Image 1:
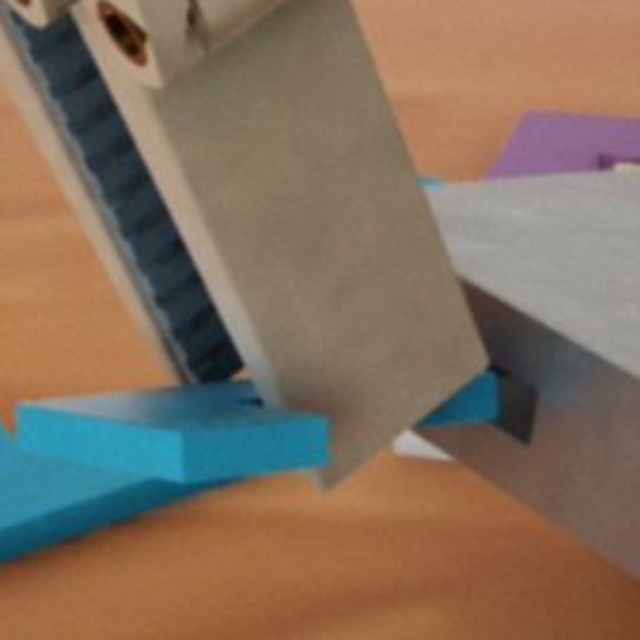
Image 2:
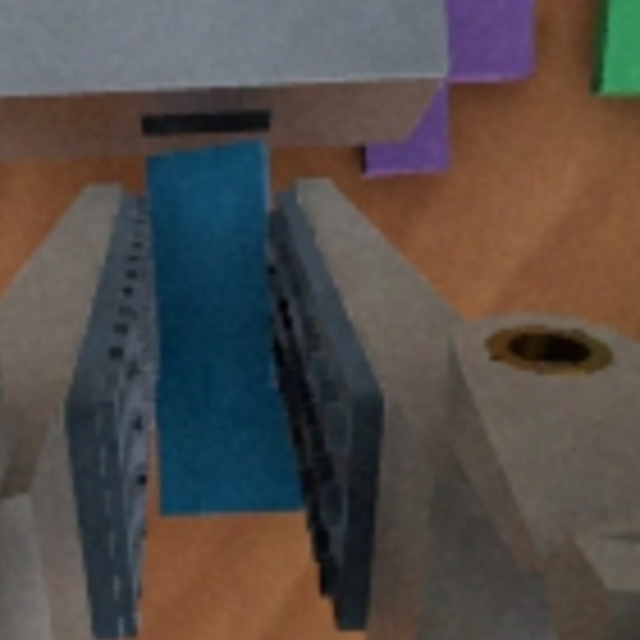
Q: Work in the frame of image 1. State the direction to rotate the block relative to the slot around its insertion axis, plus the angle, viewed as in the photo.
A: clockwise, 17°
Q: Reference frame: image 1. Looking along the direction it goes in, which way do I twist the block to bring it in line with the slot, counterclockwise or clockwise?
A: Twist it 17° clockwise.
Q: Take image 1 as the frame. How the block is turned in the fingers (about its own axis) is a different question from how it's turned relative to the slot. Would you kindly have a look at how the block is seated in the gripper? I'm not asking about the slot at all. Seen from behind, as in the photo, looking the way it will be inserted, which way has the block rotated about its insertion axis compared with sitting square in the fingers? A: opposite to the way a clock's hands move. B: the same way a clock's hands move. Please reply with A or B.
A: A
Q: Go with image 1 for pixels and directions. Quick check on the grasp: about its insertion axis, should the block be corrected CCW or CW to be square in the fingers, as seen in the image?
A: CW
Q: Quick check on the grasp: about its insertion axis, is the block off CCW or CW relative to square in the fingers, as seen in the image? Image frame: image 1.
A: CCW
